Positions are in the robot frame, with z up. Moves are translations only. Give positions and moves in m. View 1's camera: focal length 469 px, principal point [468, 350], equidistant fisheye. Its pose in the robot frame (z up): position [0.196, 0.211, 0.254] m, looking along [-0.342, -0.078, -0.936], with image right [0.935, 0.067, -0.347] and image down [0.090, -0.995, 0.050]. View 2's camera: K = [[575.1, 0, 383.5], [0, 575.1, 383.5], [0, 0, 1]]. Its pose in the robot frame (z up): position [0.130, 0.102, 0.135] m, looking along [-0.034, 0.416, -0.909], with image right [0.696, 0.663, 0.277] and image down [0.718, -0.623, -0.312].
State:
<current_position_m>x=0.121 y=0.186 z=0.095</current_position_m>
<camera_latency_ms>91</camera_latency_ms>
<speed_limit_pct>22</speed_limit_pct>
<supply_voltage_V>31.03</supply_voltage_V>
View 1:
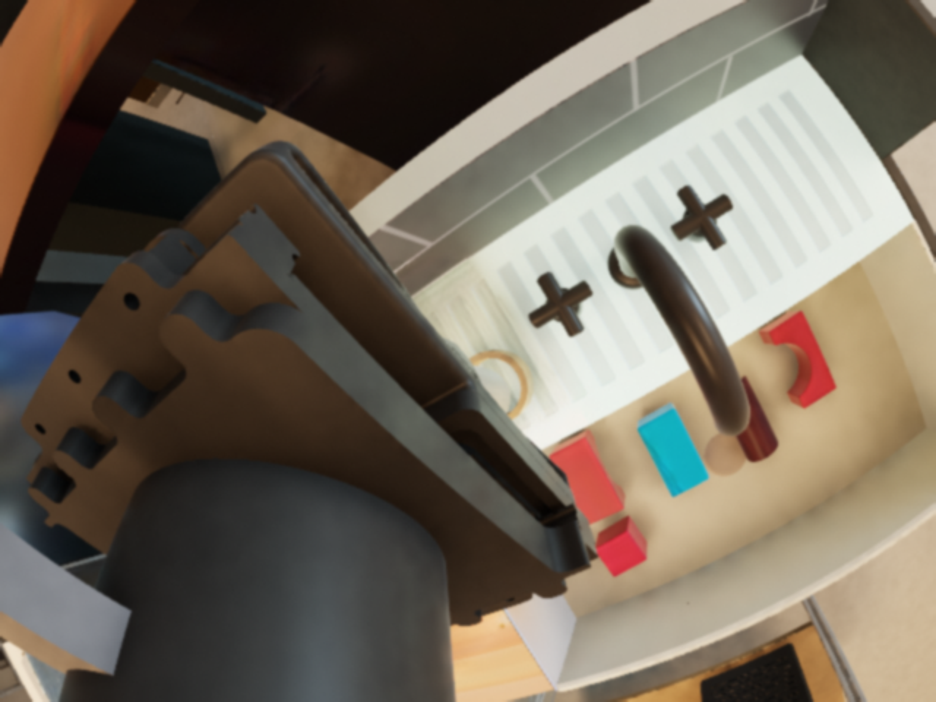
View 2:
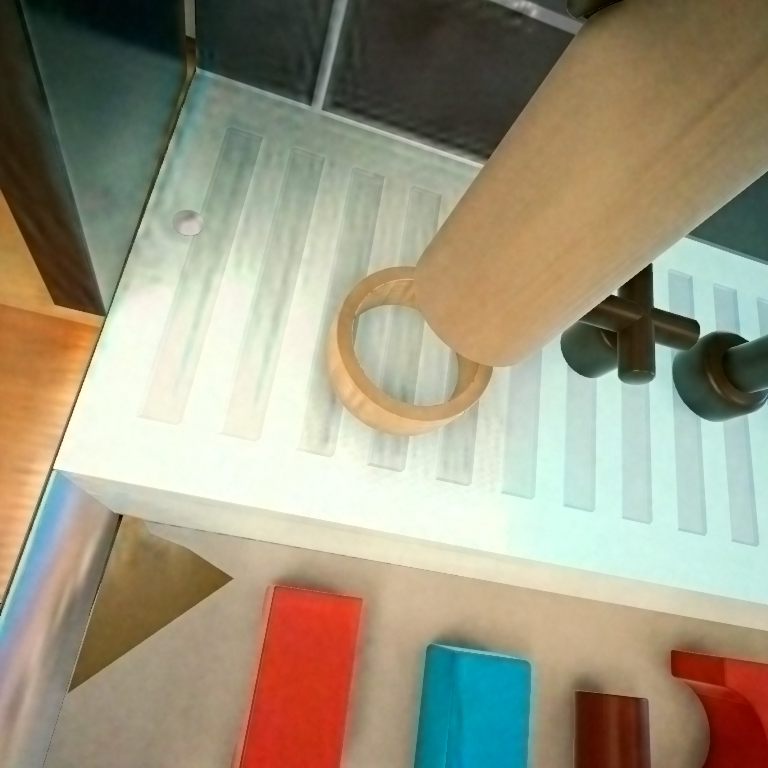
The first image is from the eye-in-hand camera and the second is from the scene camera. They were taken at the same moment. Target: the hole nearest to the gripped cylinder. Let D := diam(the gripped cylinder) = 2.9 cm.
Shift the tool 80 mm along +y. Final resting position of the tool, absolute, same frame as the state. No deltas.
x=0.121 y=0.266 z=0.095

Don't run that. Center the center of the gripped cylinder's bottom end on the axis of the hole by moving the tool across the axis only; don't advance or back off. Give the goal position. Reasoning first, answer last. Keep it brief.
Now at x=0.121 y=0.186 z=0.095
Move by x=-0.004 y=0.001 z=0.000
x: 0.121 - 0.004 = 0.117
y: 0.186 + 0.001 = 0.187
z: 0.095 + 0.000 = 0.095
So: x=0.117 y=0.187 z=0.095
